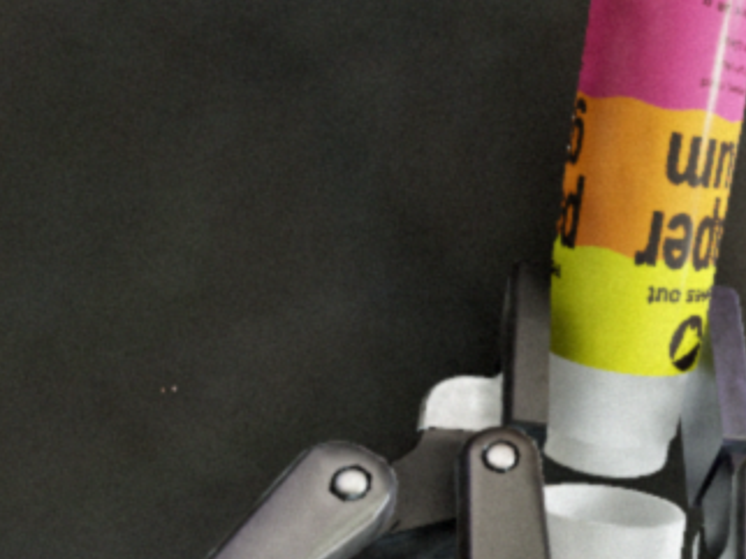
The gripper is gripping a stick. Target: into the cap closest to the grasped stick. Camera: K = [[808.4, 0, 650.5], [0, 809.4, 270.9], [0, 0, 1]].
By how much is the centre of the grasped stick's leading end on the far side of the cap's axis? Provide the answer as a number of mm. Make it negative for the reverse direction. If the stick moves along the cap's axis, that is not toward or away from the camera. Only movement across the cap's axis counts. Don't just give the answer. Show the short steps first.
Leading end at (602, 451), cap at (608, 504)
Gap along the axis ≈ 9.9 mm
Pushed straight in, it lands at (595, 503)
Its miss has a component of 0.3 px towards the camera
Scale that way ≈ 1.31 px/mm
Offset = 0.3 / 1.31 = 0.2 mm
So: -0.2
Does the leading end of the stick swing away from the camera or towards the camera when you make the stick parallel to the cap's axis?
Towards
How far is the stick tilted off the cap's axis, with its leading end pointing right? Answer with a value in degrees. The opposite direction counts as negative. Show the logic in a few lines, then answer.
Leading end at (602, 451)
50 mm back along its center line: (644, 195)
If it were straight, that would be at (638, 196)
The difference has a component of 6.3 px right
At about 5.27 px/mm, that's 6.3 / 5.27 = 1.2 mm
Its rear end leans asin(1.2 / 50) = 1° that way, so its leading end points left
So: -1
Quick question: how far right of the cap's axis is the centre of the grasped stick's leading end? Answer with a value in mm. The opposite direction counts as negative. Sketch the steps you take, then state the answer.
Leading end at (602, 451), cap at (608, 504)
Gap along the axis ≈ 9.9 mm
Pushed straight in, it lands at (595, 503)
Its miss has a component of 13.0 px left
Scale that way ≈ 5.18 px/mm
Offset = 13.0 / 5.18 = 2.5 mm
So: -2.5
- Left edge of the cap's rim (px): (535, 494)
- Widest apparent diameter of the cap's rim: 144 px
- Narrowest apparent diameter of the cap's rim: 37 px
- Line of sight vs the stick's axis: 68°
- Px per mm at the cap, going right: 5.2
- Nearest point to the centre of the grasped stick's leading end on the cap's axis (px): (615, 453)
